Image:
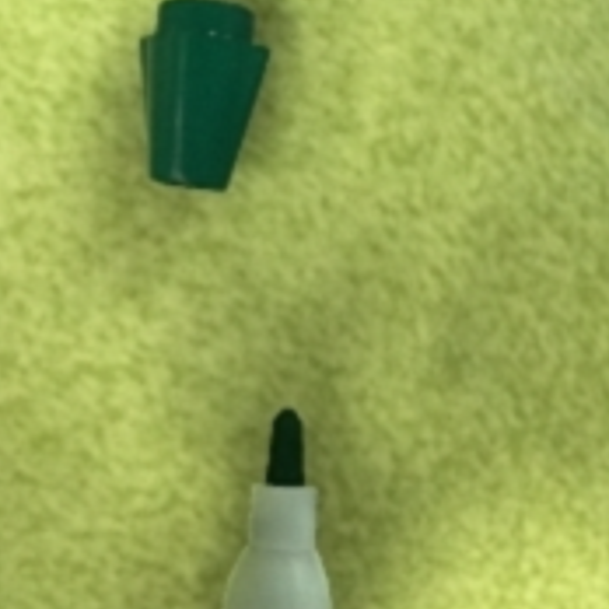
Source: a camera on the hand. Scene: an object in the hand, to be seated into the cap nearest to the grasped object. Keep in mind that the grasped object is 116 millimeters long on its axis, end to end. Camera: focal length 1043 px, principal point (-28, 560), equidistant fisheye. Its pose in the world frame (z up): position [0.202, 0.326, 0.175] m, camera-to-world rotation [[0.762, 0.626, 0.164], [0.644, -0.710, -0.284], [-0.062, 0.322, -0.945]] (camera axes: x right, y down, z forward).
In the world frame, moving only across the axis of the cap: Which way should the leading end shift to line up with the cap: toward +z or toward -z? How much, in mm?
Hard to tell from this view: somewhere between 16.0 mm -z and 0.0 mm. I'd look again from closer, or from another side.
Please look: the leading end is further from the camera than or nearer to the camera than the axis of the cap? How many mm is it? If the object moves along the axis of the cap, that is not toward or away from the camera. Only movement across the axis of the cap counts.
Unclear from this view: probably between 11.0 mm nearer and 17.0 mm further. I'd look again from closer, or from another side.
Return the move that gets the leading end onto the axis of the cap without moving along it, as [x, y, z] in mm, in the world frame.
[-15.7, -10.7, -7.0]
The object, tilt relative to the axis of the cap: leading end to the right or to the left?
left
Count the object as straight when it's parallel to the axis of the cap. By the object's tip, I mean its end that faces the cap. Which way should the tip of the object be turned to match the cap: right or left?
Right
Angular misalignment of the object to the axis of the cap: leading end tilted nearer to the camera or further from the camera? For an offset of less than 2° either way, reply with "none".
further
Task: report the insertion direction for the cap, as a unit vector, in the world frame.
[-0.57, 0.82, 0.00]
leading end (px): (288, 408)
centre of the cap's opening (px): (188, 185)
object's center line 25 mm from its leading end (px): (279, 570)
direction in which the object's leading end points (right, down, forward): [0.03, -0.99, -0.11]
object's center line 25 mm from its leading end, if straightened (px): (260, 562)
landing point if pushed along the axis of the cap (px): (318, 205)
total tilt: 13°
